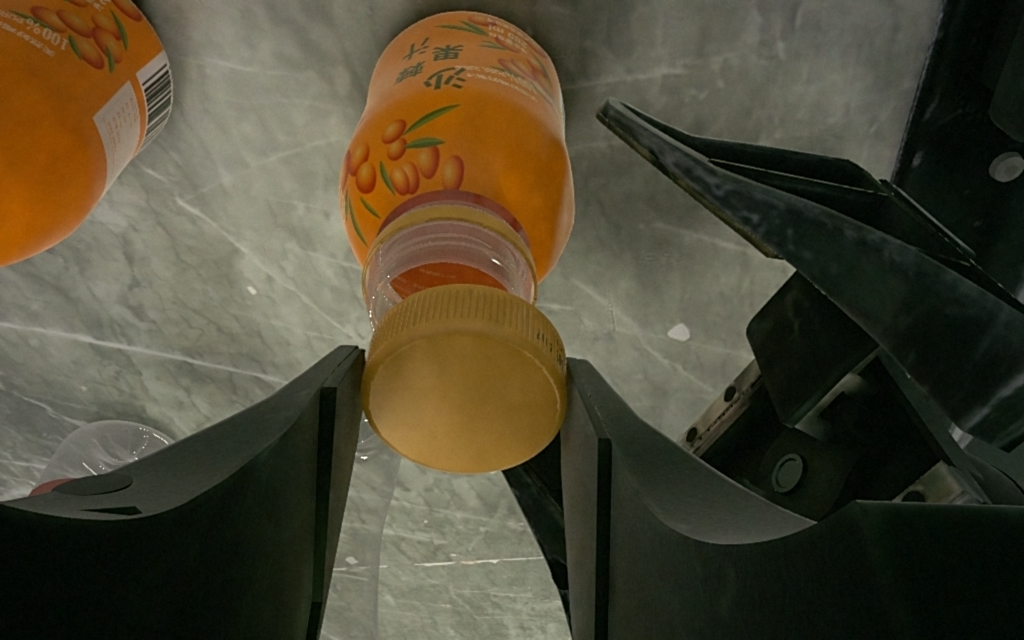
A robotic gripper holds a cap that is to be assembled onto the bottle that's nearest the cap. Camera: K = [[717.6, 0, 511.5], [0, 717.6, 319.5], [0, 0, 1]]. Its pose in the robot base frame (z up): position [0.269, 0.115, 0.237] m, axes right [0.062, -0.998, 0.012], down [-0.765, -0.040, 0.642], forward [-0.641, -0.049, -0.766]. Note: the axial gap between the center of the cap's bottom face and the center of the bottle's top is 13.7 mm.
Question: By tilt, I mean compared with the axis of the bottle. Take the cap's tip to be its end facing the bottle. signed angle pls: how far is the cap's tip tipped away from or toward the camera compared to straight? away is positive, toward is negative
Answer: +2°
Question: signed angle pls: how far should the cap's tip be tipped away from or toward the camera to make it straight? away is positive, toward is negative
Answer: -2°
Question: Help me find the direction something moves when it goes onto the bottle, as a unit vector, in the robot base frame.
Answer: [0.00, 0.00, -1.00]
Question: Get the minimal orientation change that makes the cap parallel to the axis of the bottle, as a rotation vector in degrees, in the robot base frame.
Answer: [2, -2, 0]
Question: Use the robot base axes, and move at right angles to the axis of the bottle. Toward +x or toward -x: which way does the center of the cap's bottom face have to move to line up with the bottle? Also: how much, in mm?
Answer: -x, 0.1 mm
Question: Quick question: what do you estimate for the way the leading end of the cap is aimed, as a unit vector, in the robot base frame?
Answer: [-0.04, -0.03, -1.00]
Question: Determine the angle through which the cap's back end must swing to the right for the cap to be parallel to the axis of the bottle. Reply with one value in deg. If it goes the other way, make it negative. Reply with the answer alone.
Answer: 2
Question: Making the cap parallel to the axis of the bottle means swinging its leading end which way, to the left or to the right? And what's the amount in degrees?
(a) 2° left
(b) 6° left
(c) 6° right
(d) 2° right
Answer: a
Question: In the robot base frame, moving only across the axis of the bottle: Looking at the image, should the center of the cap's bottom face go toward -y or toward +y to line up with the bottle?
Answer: +y
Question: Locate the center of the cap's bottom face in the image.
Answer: [467, 364]
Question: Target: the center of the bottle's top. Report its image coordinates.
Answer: [447, 320]
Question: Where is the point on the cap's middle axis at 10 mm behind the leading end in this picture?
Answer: [464, 398]
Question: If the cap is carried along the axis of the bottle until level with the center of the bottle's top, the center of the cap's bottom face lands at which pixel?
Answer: [470, 321]
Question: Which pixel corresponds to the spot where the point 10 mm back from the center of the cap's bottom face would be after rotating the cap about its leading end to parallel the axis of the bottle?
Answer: [466, 399]
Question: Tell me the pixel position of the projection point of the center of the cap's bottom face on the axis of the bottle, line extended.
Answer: [443, 364]
